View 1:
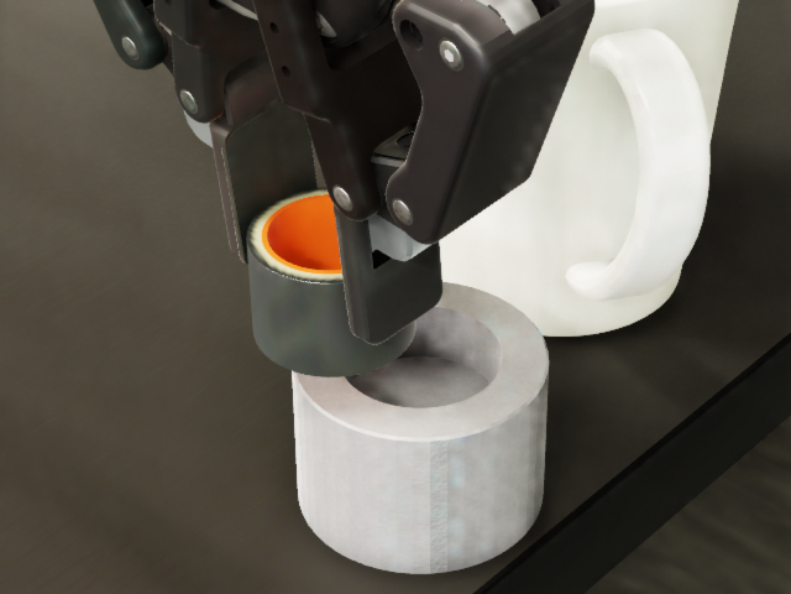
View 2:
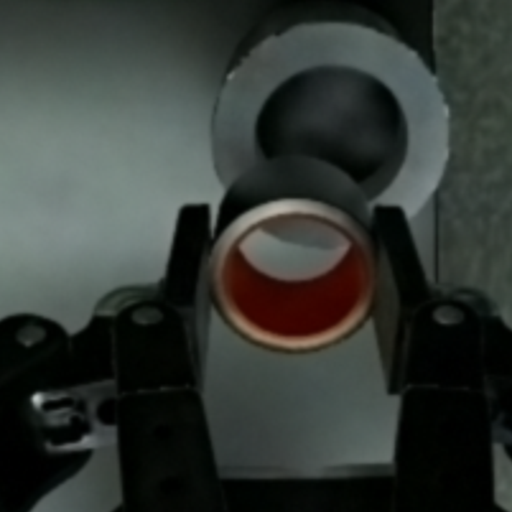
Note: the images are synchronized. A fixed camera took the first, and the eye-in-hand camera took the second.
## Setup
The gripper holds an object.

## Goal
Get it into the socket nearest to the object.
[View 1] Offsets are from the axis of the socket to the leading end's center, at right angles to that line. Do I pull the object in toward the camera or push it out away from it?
Push it out away from the camera, 4.9 mm.
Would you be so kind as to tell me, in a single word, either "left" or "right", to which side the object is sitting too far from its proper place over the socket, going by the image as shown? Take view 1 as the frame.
left
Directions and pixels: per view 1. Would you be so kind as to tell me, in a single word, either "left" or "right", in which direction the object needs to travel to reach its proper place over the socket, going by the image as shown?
right
